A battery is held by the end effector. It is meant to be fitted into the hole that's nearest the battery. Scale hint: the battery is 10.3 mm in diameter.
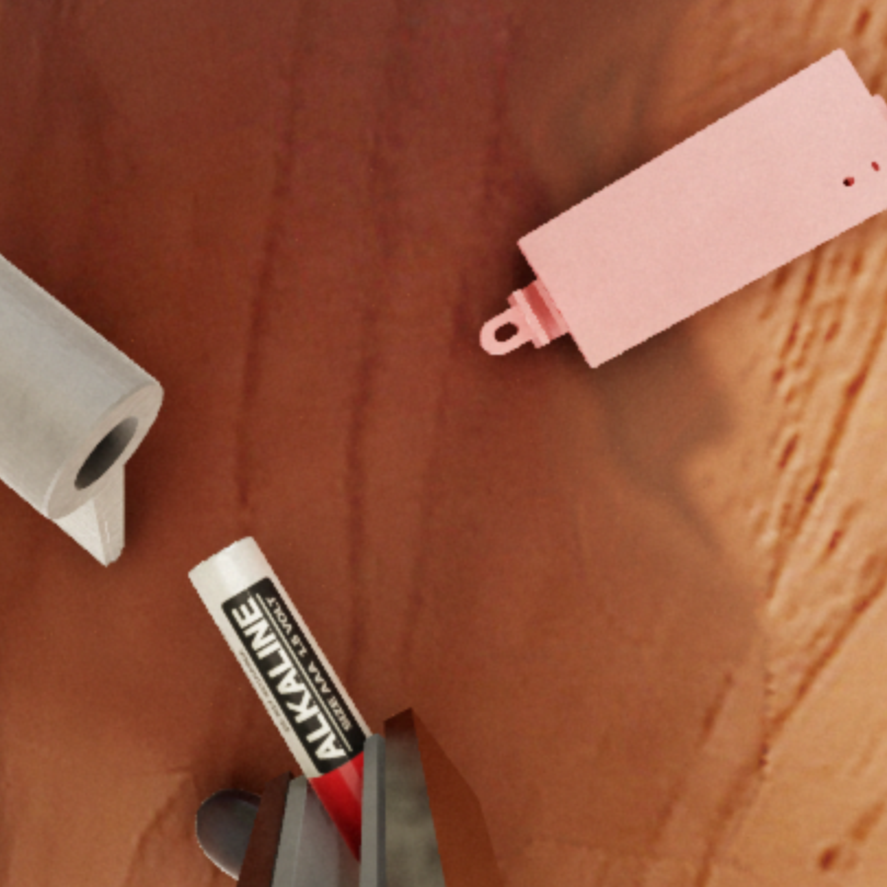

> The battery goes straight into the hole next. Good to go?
No. Swing the battery's tail end 19 degrees up in the image, pivoting on its leading end. Move the battery 2.9 mm closer to the camera. Then push it straight in.
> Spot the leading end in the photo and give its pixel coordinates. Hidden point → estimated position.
(218, 553)
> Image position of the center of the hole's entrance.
(107, 453)
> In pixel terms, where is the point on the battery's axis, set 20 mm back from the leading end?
(295, 682)
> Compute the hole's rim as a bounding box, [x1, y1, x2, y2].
[74, 415, 138, 489]
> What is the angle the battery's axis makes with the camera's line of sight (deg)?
86
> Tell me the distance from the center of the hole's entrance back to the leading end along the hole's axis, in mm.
20.5
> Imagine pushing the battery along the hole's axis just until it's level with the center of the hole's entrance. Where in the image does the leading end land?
(107, 461)
